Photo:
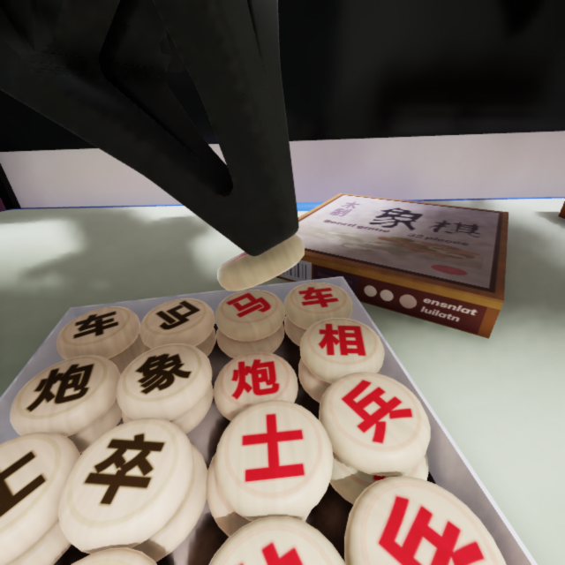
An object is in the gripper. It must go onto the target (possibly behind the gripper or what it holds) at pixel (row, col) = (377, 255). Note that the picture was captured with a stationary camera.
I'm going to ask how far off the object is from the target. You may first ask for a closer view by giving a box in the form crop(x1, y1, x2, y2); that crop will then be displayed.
crop(150, 250, 390, 490)
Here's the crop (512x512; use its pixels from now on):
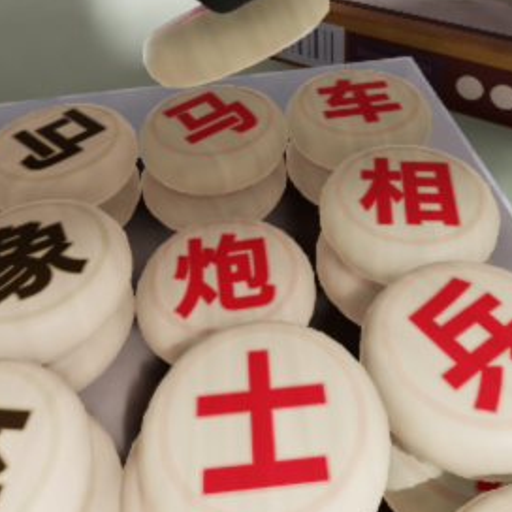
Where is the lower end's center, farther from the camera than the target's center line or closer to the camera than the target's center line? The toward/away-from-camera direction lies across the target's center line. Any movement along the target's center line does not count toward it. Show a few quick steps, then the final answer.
Lower end at (249, 51), target at (223, 271)
Gap along the axis ≈ 30.8 mm
Pushed straight on, it lands at (261, 218)
Its miss has a component of 48.2 px farther from the camera
Scale that way ≈ 4.74 px/mm
Offset = 48.2 / 4.74 = 10.2 mm
Answer: Farther
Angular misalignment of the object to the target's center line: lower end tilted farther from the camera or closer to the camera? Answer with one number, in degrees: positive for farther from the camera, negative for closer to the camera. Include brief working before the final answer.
If it were straight, the object would be seen about 61° from end-on
It's seen about 81° from end-on
Its tail end leans 81 - 61 = 20° farther from the camera, so its lower end points closer to the camera
Answer: -20
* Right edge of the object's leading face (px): (332, 12)
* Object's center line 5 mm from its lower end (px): (233, 19)
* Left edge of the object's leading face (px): (165, 90)
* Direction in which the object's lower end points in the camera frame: [0.41, 0.89, 0.20]
